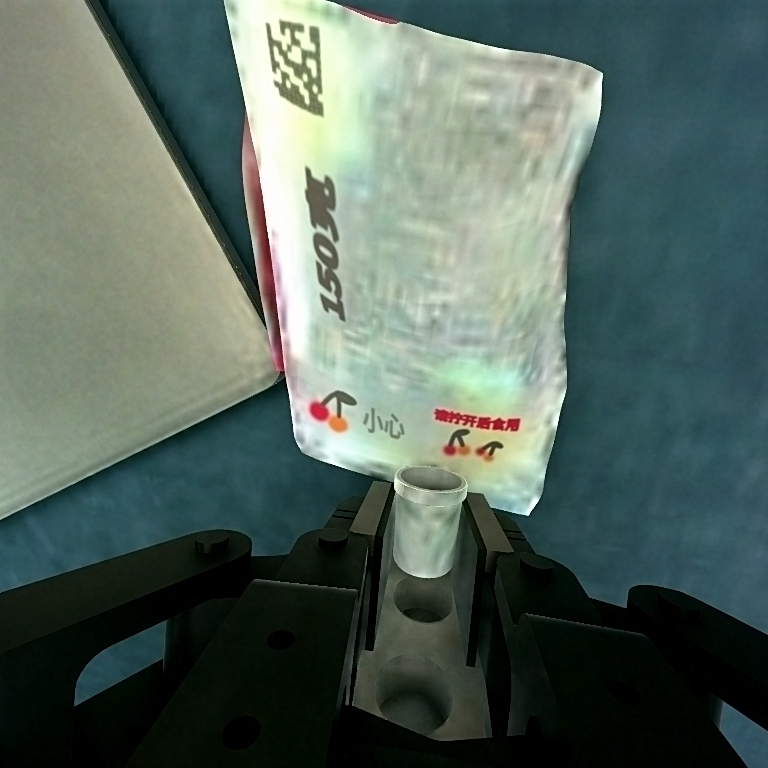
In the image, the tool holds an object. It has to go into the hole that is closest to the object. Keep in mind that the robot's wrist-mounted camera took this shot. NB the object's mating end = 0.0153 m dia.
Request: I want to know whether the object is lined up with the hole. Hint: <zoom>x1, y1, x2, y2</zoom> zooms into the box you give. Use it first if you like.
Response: <zoom>190, 328, 630, 768</zoom>
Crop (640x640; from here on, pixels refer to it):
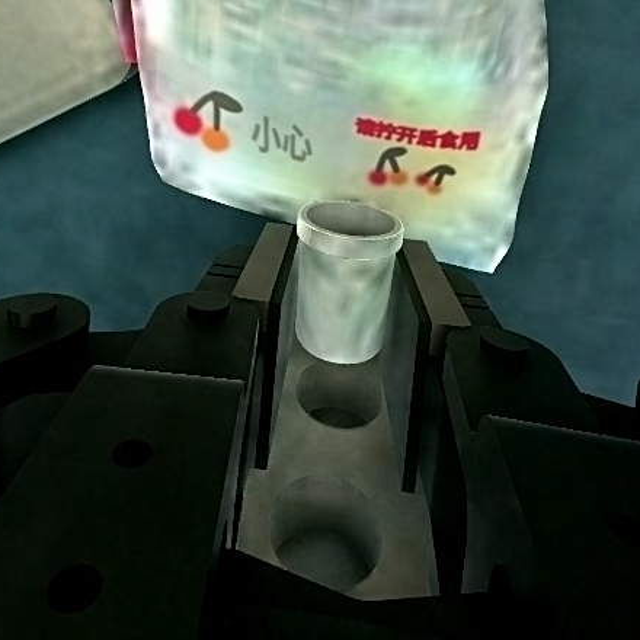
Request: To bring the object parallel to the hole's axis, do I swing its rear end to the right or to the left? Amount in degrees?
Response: left, 1°
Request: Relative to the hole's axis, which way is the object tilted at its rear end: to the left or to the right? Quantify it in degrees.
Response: right, 1°
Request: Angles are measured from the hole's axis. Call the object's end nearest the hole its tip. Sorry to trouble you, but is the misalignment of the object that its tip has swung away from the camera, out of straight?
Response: No
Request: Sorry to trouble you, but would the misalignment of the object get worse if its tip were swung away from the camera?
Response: No
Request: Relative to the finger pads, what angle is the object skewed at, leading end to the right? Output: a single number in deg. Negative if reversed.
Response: 0
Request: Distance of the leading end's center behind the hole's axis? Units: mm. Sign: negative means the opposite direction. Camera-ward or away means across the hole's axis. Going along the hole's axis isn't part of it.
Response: 8.9
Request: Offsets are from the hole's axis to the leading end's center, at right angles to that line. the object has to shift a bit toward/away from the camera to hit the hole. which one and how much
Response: toward, 8.9 mm
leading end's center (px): (338, 341)
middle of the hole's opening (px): (325, 526)
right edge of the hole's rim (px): (383, 538)
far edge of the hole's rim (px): (329, 475)
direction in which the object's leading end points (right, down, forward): [-0.08, 0.99, 0.13]
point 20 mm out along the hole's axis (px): (334, 428)
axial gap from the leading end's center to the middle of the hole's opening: 28.7 mm
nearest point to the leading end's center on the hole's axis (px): (338, 381)
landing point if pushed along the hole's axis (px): (326, 477)
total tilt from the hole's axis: 7°
